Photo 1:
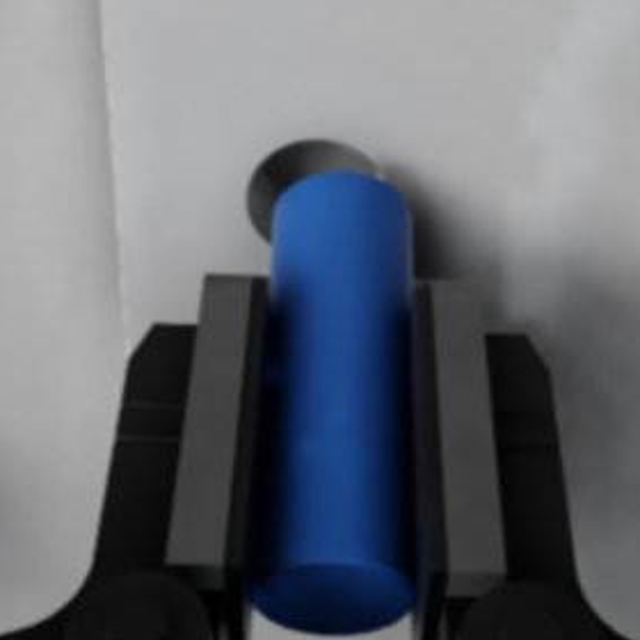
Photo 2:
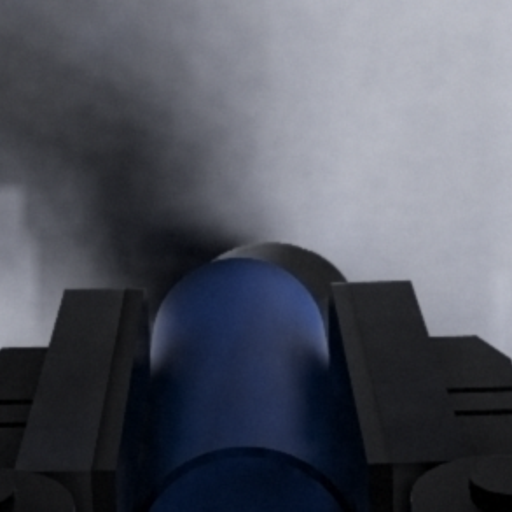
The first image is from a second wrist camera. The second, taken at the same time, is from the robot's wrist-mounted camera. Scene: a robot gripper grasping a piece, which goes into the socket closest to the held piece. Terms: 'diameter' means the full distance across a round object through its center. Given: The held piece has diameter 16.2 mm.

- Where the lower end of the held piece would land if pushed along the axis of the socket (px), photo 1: x=342, y=202
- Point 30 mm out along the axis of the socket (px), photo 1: x=313, y=360

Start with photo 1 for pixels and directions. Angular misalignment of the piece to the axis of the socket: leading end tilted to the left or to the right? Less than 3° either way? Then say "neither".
neither

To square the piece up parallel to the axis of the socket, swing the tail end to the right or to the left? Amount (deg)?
0.8° right

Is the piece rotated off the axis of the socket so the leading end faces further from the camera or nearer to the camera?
Nearer

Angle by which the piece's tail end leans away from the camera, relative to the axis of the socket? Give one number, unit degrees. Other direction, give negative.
15.4
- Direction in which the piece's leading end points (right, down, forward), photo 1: [0.02, -0.77, 0.63]
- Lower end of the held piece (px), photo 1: x=342, y=216
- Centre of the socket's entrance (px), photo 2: x=269, y=321
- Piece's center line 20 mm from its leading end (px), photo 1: x=339, y=353
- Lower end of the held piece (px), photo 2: x=238, y=340
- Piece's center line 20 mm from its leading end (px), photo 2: x=241, y=414

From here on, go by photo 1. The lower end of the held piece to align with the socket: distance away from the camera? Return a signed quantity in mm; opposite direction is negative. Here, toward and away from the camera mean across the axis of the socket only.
0.1

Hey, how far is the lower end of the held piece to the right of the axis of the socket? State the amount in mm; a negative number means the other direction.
3.0
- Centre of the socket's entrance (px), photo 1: x=318, y=202
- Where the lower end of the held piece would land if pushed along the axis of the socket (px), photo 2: x=238, y=322
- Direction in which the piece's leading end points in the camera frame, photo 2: [-0.01, -0.10, 0.99]

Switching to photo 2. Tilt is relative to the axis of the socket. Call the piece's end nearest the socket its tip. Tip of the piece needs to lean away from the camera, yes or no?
No
